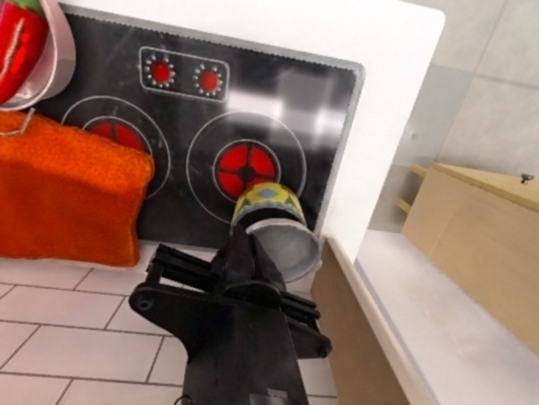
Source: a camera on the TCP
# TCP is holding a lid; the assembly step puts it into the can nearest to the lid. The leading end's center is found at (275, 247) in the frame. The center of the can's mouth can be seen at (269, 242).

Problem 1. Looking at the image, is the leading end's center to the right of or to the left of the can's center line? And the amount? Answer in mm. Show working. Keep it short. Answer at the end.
Leading end at (275, 247), can at (269, 242)
Gap along the axis ≈ 6.6 mm
Pushed straight in, it lands at (275, 242)
Its miss has a component of 6.0 px to the right
Scale that way ≈ 1.29 px/mm
Offset = 6.0 / 1.29 = 4.7 mm
Answer: 4.7 mm right
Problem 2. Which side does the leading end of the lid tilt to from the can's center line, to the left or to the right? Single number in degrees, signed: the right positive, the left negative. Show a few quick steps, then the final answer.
Leading end at (275, 247)
10 mm back along its center line: (276, 258)
If it were straight, that would be at (276, 255)
The difference has a component of 0.2 px to the right
At about 1.4 px/mm, that's 0.2 / 1.4 = 0.1 mm
Its tail end leans asin(0.1 / 10) = 1° that way, so its leading end points to the left
Answer: -1
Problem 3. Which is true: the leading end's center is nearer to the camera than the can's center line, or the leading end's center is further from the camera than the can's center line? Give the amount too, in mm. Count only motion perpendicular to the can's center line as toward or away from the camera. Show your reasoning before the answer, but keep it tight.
Leading end at (275, 247), can at (269, 242)
Gap along the axis ≈ 6.6 mm
Pushed straight in, it lands at (275, 242)
Its miss has a component of 0.7 px further from the camera
Scale that way ≈ 1.1 px/mm
Offset = 0.7 / 1.1 = 0.6 mm
Answer: 0.6 mm further
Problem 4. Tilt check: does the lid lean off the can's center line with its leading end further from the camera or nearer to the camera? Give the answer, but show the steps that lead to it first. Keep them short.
Leading end at (275, 247)
10 mm back along its center line: (276, 258)
If it were straight, that would be at (276, 255)
The difference has a component of 2.6 px further from the camera
At about 1.16 px/mm, that's 2.6 / 1.16 = 2.2 mm
Its tail end leans asin(2.2 / 10) = 13° that way, so its leading end points nearer to the camera
Answer: Nearer
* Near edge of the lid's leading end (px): (274, 218)
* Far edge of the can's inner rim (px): (271, 272)
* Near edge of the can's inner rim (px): (266, 207)
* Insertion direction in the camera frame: [-0.02, -0.40, 0.92]
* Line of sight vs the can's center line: 33°
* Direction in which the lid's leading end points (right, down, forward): [-0.05, -0.59, 0.80]
